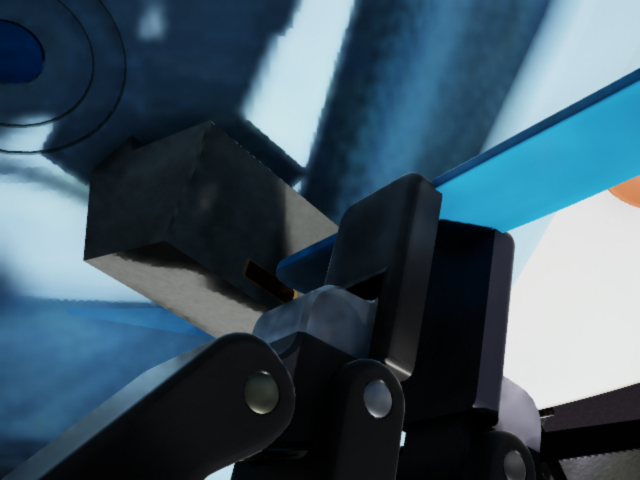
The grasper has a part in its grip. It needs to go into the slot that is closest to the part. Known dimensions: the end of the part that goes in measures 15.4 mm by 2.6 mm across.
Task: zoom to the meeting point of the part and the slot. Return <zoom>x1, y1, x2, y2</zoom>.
<zoom>160, 180, 350, 370</zoom>
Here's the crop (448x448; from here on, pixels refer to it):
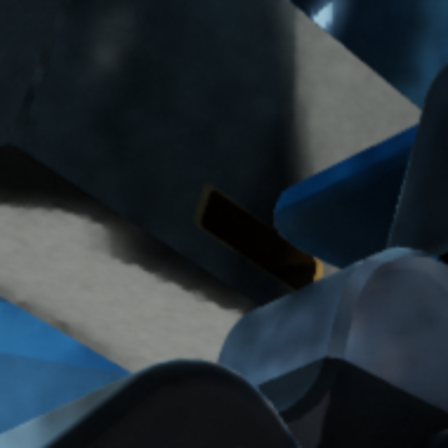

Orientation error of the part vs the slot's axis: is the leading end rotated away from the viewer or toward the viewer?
away

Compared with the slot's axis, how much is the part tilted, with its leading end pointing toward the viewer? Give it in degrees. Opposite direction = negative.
-11

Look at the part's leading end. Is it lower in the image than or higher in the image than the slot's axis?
lower

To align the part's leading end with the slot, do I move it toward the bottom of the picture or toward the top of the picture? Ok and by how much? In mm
1.1 mm up

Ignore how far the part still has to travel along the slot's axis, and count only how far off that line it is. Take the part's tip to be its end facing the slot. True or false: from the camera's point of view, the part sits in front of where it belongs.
True

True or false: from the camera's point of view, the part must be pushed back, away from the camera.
True

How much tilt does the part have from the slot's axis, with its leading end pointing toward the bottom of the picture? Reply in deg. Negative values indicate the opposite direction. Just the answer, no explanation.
+10

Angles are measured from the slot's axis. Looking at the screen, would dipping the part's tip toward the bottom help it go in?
No

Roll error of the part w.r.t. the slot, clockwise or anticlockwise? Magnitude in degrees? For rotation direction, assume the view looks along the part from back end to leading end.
1° clockwise
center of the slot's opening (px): (261, 244)
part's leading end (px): (314, 246)
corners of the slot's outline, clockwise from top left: (211, 187), (318, 262), (308, 298), (199, 225)
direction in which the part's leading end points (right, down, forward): [-0.57, 0.31, 0.76]
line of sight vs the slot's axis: 45°
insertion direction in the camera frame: [-0.74, 0.15, 0.65]
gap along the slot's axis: 12.9 mm
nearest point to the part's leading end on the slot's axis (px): (348, 230)
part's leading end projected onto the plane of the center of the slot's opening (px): (226, 260)
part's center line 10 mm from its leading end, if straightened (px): (389, 235)
